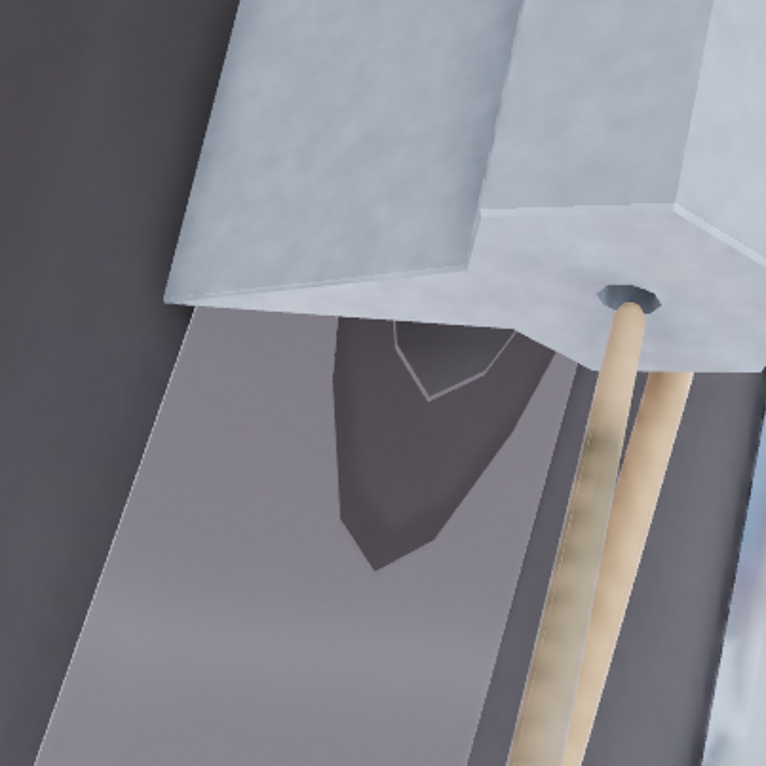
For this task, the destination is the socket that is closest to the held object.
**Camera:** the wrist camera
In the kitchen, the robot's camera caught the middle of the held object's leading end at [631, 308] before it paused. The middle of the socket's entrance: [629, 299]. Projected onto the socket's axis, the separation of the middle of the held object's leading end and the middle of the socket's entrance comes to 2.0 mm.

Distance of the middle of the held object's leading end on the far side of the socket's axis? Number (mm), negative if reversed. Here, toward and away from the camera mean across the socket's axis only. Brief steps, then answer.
Leading end at [631, 308], socket at [629, 299]
Gap along the axis ≈ 2.0 mm
Pushed straight in, it lands at [635, 289]
Its miss has a component of 11.3 px nearer to the camera
Scale that way ≈ 4.7 px/mm
Offset = 11.3 / 4.7 = 2.4 mm
So: -2.4
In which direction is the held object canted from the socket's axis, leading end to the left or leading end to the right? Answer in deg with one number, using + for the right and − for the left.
1
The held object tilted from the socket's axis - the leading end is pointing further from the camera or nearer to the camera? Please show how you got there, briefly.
Leading end at [631, 308]
30 mm back along its center line: [571, 588]
If it were straight, that would be at [574, 605]
The difference has a component of 12.8 px nearer to the camera
At about 3.07 px/mm, that's 12.8 / 3.07 = 4.2 mm
Its back end leans asin(4.2 / 30) = 8° that way, so its leading end points further from the camera
So: Further
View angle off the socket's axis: 64°
